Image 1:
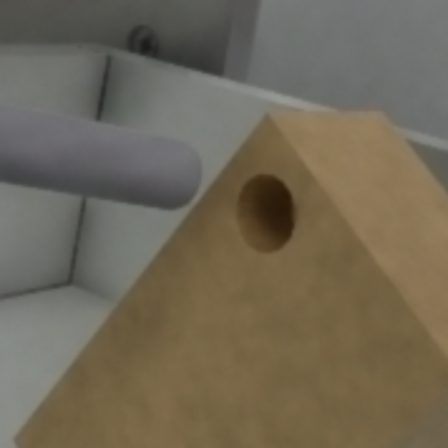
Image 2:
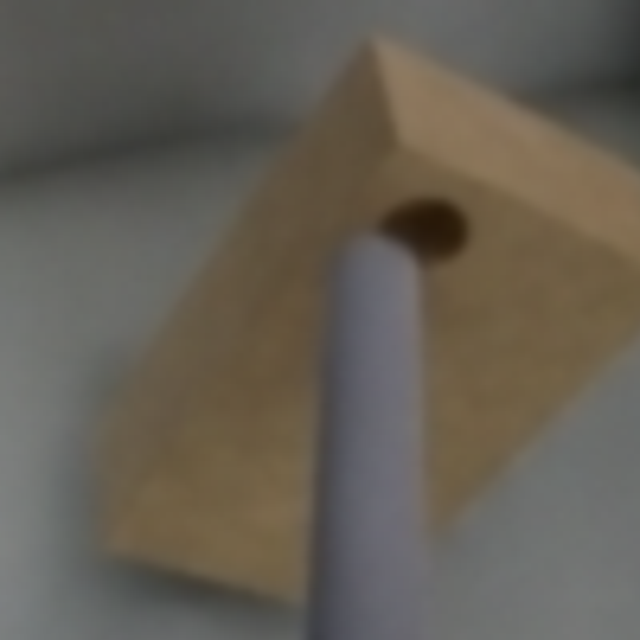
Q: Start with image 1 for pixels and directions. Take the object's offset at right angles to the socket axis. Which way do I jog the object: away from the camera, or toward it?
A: toward
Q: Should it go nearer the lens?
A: Yes
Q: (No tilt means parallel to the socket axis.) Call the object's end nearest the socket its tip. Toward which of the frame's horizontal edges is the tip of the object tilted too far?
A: Toward the bottom edge
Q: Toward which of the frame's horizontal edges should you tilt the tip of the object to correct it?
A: Toward the top edge
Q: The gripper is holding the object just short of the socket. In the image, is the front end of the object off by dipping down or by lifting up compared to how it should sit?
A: down
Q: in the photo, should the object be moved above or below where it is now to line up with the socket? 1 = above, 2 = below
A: 2
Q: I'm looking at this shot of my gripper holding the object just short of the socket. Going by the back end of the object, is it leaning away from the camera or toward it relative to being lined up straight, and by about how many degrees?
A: Away from the camera, 5°
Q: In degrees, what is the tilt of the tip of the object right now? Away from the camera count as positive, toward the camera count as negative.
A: -5°
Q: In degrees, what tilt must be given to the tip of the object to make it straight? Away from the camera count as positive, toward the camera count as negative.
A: +5°
